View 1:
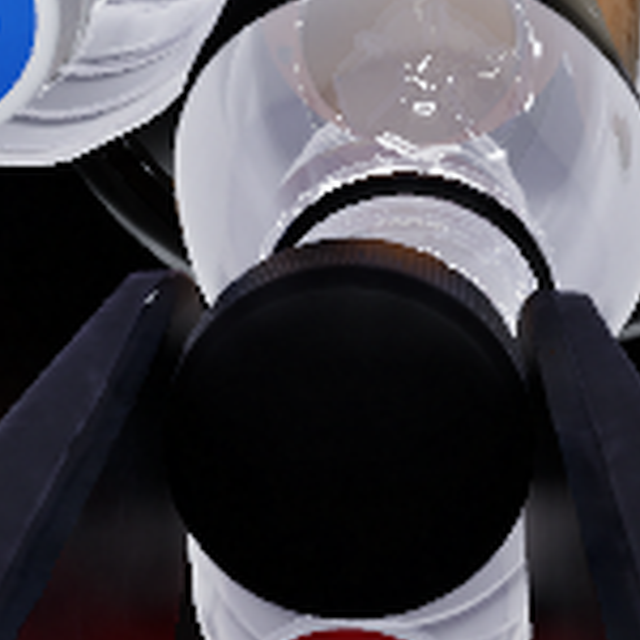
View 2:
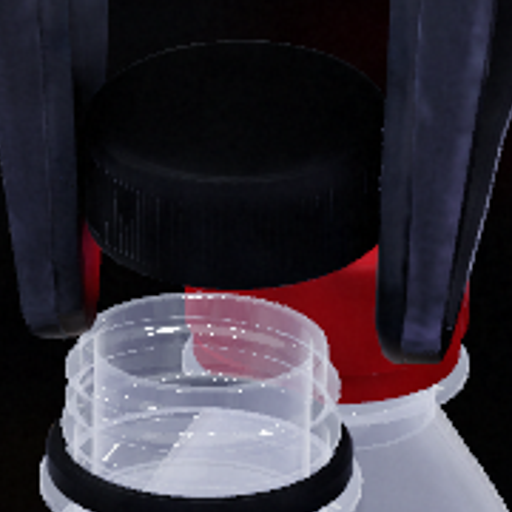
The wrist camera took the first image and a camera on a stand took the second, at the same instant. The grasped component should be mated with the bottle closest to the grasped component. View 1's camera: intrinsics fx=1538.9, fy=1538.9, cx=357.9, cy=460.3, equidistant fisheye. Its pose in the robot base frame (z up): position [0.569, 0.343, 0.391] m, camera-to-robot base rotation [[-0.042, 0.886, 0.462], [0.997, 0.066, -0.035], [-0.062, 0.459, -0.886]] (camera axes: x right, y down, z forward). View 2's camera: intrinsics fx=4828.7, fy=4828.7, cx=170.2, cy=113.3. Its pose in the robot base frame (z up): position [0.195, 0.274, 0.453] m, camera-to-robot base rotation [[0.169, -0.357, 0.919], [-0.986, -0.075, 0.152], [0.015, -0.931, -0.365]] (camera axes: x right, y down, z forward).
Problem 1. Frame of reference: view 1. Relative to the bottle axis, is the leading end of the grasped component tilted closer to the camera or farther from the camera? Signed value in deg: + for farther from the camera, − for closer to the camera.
8
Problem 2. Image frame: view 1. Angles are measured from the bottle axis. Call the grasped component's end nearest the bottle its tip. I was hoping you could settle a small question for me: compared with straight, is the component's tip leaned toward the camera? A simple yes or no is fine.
No
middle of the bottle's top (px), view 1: (402, 368)
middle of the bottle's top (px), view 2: (203, 340)
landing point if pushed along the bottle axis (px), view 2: (236, 353)
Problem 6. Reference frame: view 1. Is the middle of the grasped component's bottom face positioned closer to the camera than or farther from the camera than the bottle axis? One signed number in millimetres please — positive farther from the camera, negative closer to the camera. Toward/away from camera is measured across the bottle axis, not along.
-2
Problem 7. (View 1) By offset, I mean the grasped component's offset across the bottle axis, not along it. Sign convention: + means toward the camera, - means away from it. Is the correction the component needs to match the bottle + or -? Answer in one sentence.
The correction is -.
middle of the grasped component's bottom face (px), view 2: (239, 211)
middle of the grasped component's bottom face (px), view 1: (353, 410)
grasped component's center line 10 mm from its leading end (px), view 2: (237, 121)
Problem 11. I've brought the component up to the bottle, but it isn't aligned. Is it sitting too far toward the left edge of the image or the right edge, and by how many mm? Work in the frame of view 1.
The left edge, 4 mm
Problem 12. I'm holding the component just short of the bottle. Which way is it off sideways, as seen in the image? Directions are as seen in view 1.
Left.
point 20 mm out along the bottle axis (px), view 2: (206, 152)
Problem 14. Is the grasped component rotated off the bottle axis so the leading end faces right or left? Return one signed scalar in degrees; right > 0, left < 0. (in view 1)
-1
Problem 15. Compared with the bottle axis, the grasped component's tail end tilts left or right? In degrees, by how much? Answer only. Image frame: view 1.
right, 1°
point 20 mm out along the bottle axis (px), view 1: (393, 466)
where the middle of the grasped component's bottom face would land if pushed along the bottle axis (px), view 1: (363, 340)
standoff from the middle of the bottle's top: 15 mm
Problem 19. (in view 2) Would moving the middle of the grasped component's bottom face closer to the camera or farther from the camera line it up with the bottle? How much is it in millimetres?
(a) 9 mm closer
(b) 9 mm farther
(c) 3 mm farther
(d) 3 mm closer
c
